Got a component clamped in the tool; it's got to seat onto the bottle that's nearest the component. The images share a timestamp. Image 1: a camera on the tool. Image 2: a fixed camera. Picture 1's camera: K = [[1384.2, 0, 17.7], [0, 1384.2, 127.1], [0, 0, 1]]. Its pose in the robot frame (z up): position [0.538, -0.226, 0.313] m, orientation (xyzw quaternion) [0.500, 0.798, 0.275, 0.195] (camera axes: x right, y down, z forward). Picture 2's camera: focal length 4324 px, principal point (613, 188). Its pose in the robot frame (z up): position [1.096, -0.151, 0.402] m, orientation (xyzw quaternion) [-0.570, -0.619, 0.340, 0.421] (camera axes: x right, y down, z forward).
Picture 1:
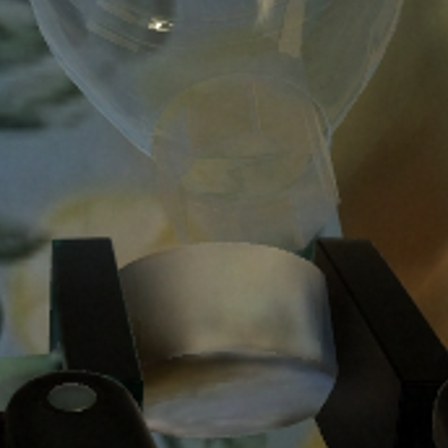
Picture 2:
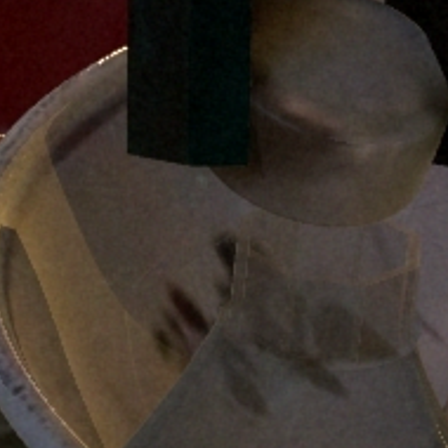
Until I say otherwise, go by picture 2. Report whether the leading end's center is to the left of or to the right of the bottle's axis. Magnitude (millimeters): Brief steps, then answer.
Leading end at (305, 147), bottle at (329, 241)
Gap along the axis ≈ 13.8 mm
Pushed straight on, it lands at (293, 254)
Its miss has a component of 34.1 px to the left
Scale that way ≈ 8.55 px/mm
Offset = 34.1 / 8.55 = 4.0 mm
=> Left, 4.0 mm
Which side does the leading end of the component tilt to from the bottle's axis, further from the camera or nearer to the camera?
Further
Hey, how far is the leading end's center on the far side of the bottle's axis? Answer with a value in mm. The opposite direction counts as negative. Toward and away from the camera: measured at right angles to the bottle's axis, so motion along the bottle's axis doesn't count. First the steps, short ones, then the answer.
Picture 2: leading end at (305, 147), bottle at (329, 241)
Picture 1: leading end at (211, 291), bottle at (248, 200)
Let g be the gap along the axis, d the offset away from picture 2's camera, and s the offset to the right in picture 2
s ≈ -4.0 mm
In picture 2 it looks 10.4 mm out along the axis: 0.9 g + 0.43 d = 10.4
In picture 1 it looks 10.4 mm out along the axis: 0.68 g - 0.59 d + 0.44 s = 10.4
Solving: g = 13.8 mm, d = -4.7 mm
=> -4.7
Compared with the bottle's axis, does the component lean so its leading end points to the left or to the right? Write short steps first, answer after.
Leading end at (305, 147)
10 mm back along its center line: (328, 84)
If it were straight, that would be at (314, 68)
The difference has a component of 15.0 px to the right
At about 8.78 px/mm, that's 15.0 / 8.78 = 1.7 mm
Its tail end leans asin(1.7 / 10) = 10° that way, so its leading end points to the left
=> Left
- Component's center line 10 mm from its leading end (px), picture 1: (218, 368)
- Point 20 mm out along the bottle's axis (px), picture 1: (264, 315)
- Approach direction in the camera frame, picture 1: [0.04, -0.63, 0.77]
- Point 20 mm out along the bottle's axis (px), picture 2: (347, 86)
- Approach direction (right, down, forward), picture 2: [-0.13, 0.90, 0.41]
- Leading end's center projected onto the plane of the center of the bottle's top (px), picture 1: (203, 214)
